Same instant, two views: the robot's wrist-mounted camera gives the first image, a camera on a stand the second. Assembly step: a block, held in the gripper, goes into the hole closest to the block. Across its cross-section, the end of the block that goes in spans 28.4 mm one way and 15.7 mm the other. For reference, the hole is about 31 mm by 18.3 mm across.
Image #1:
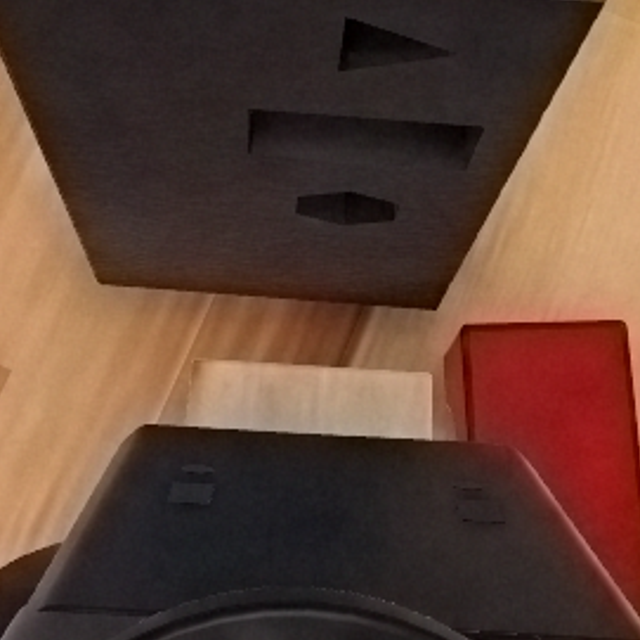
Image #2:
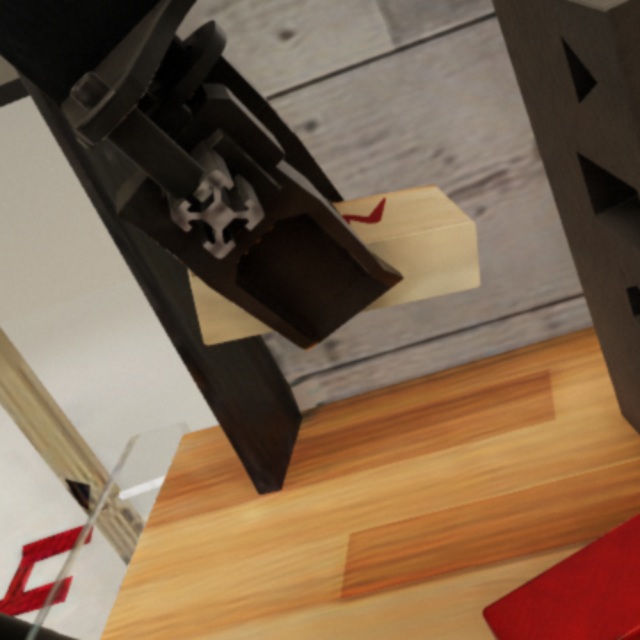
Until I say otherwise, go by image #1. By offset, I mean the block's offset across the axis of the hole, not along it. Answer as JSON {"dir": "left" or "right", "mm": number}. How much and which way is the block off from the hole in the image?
{"dir": "left", "mm": 4.7}

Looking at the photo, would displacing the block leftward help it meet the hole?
No

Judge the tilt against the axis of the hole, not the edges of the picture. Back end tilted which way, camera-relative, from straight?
Toward the camera.

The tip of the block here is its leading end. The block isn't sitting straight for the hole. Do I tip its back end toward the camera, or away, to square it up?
Away

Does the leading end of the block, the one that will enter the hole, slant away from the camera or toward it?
away

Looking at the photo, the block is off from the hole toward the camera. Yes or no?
Yes

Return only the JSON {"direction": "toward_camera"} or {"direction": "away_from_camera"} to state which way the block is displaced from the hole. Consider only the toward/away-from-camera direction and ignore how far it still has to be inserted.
{"direction": "toward_camera"}

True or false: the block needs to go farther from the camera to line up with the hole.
True
